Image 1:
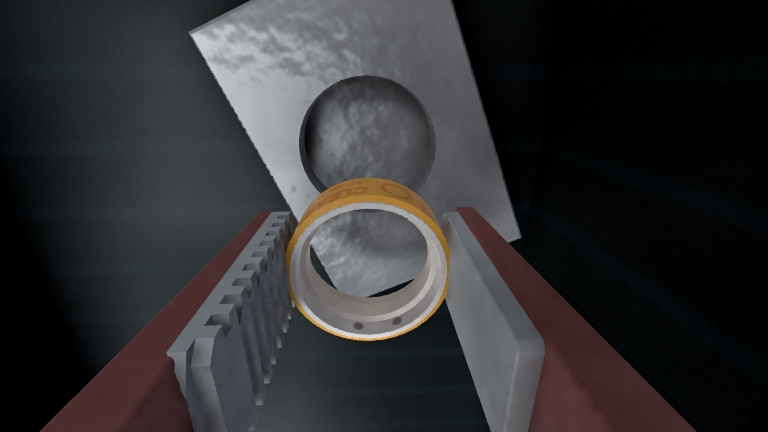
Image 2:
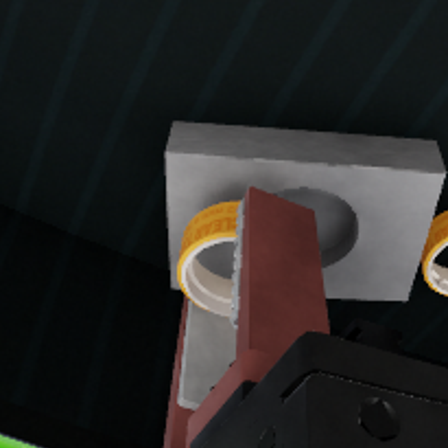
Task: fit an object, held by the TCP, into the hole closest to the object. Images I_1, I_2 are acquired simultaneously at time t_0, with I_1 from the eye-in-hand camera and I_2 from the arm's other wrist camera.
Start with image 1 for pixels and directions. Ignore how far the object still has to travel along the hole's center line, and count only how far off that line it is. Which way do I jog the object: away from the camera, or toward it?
toward
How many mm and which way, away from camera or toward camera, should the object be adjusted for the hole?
20.1 mm toward the camera.
